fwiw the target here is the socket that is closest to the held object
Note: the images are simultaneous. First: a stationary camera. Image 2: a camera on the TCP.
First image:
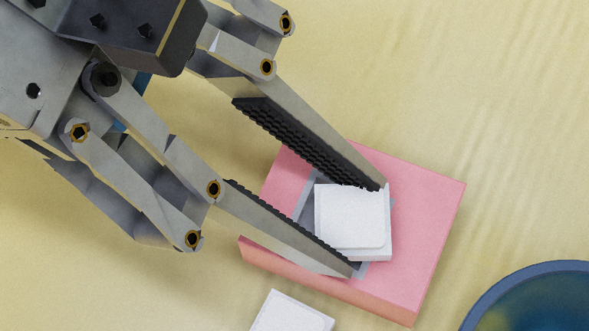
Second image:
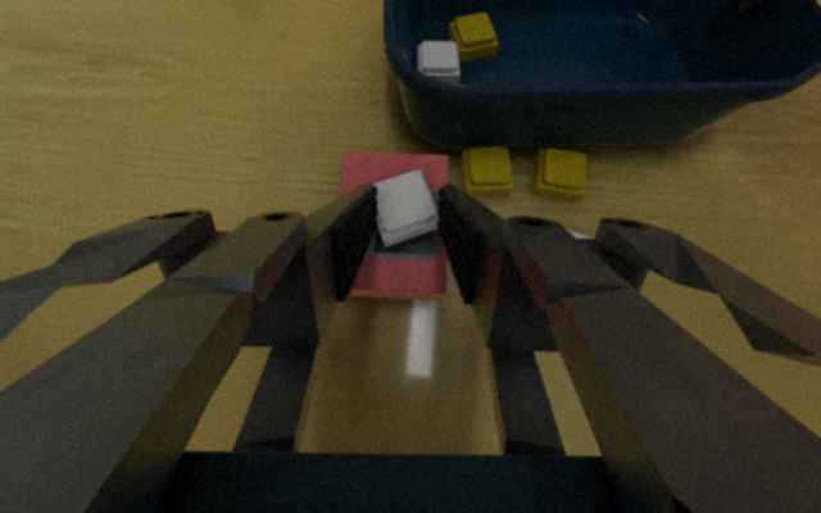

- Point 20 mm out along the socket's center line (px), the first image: (337, 208)
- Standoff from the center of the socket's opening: 1.7 mm
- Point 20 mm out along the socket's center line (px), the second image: (402, 207)
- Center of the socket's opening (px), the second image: (404, 224)
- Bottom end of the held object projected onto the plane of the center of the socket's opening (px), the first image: (351, 226)
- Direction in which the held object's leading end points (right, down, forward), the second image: [0.00, 0.27, 0.96]
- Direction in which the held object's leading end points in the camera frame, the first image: [0.04, 0.34, 0.94]
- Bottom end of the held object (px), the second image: (403, 212)
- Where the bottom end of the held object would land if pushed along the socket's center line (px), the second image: (403, 213)
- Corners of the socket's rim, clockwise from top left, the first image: (316, 176), (386, 203), (358, 271), (287, 242)
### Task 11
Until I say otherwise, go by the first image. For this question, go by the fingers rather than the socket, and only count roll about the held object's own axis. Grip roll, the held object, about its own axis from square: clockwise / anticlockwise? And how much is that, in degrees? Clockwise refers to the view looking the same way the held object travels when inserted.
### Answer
21.5° anticlockwise
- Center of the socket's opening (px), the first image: (337, 222)
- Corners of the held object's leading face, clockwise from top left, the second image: (366, 196), (419, 179), (440, 227), (385, 247)
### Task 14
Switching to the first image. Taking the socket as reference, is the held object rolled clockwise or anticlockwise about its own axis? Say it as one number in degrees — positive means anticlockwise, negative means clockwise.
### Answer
23.4
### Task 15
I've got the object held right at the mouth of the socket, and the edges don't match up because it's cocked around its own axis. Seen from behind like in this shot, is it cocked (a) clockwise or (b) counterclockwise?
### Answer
b
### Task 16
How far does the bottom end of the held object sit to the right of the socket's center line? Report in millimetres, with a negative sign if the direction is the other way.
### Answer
6.4
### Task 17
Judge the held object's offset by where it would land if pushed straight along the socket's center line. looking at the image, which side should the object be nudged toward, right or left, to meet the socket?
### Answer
left
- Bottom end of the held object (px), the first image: (352, 225)
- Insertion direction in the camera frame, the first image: [0.04, 0.36, 0.93]
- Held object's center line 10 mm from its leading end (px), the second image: (402, 203)
